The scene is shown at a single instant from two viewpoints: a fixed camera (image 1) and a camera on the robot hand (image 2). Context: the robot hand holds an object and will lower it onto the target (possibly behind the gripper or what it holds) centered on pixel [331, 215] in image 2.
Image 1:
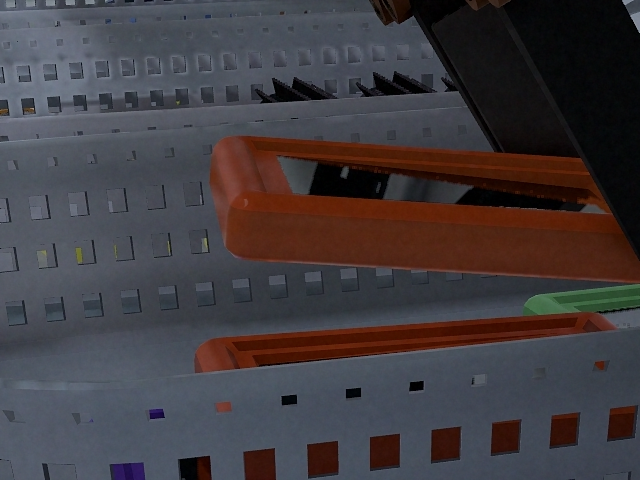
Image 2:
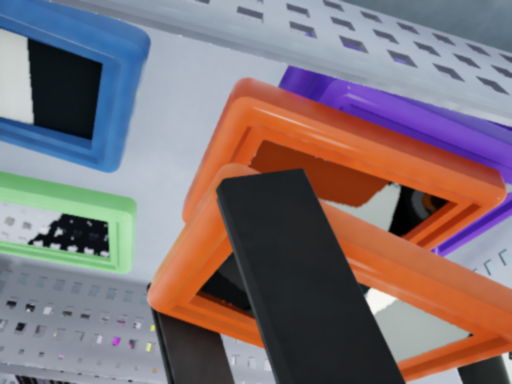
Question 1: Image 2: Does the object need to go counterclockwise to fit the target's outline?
Yes

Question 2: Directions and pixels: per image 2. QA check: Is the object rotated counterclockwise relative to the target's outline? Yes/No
No

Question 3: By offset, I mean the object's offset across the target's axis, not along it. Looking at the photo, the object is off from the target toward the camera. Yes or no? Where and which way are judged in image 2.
Yes

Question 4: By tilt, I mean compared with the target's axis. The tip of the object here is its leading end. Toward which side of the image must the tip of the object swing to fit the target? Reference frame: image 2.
Left

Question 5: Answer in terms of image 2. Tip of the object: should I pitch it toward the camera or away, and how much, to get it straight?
Toward, 4°

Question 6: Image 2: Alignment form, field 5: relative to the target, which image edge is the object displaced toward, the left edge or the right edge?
Left edge

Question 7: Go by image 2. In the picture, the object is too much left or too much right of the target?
Too much left
